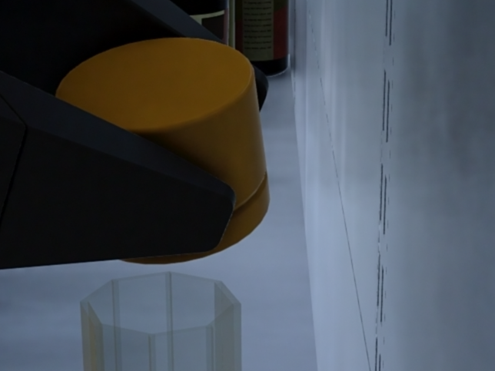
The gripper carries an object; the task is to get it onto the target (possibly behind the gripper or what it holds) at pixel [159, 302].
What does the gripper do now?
Swing the object's rear end 7 degrees to the right and 12 degrees further from the camera, pivoting on its lower end. Move the object 3.0 mm to the left. Then slide it straight on.
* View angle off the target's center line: 66 degrees
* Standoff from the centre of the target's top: 17.3 mm
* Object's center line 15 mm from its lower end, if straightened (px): [171, 127]
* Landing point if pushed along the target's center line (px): [176, 301]
